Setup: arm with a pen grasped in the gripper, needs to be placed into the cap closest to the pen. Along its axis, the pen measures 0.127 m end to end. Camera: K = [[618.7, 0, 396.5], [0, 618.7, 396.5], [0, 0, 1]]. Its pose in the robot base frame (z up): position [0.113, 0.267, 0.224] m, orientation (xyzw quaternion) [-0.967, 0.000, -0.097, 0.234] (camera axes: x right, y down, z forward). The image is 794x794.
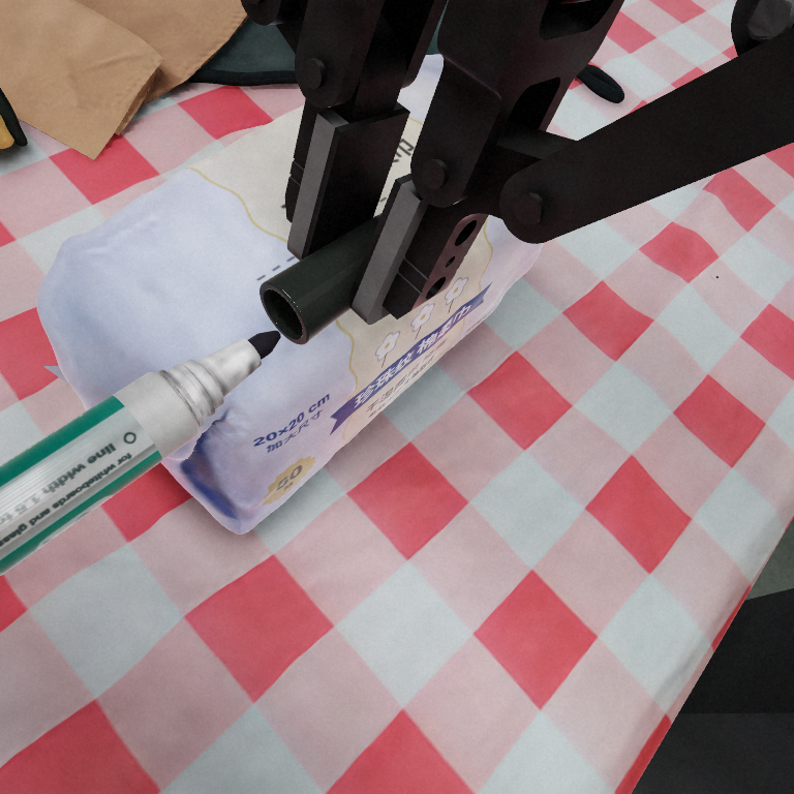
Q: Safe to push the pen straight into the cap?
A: Not yet. Move the pen 2.8 mm toward the top of the picture. Then slide it straight in.
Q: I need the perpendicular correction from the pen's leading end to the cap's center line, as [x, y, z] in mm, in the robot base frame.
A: [-2.1, 2.2, 0.0]
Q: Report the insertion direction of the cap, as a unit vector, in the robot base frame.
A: [0.72, 0.69, 0.00]
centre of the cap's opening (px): [282, 314]
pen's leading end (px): [278, 333]
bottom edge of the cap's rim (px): [299, 338]
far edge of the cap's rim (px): [274, 321]
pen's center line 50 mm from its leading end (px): [67, 475]
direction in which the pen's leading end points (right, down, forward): [0.69, -0.57, 0.44]
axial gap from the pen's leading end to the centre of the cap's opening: 3.9 mm
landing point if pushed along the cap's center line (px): [292, 324]
